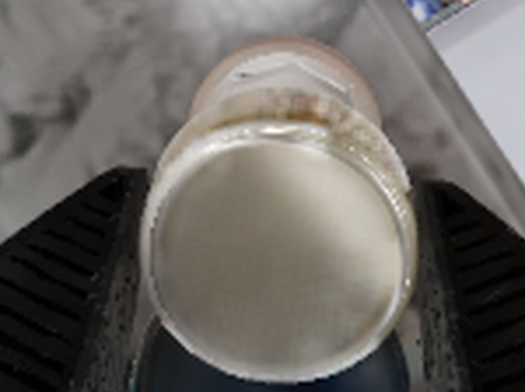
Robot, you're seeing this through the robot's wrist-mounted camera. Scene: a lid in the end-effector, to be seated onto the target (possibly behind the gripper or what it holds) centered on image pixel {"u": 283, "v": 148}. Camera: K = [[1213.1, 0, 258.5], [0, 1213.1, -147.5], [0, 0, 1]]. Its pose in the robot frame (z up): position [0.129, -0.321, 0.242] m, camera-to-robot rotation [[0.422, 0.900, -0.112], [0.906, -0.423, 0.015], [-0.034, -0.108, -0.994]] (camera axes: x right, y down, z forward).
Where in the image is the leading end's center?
(280, 208)
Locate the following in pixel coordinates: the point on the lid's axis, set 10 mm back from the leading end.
(278, 245)
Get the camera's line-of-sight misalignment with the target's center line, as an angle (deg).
8
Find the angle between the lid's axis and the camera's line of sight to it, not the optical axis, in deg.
26
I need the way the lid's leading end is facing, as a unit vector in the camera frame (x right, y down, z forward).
[0.04, -0.17, 0.98]
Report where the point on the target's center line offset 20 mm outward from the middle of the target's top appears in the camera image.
(281, 165)
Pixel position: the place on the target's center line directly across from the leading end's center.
(278, 196)
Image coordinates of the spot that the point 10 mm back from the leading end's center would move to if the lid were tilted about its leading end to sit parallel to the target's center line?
(279, 223)
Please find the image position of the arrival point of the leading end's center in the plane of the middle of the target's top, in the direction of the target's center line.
(285, 157)
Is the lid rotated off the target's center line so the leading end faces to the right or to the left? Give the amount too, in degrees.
1 degree right
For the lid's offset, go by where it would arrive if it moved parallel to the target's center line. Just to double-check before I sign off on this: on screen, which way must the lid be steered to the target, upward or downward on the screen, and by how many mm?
Upward, 1.6 mm
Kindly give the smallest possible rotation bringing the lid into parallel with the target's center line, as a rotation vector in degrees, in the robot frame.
[-7, -14, 0]
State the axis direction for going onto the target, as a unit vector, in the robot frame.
[0.00, 0.00, -1.00]
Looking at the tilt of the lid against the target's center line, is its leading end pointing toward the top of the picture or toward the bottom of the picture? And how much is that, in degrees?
16 degrees up
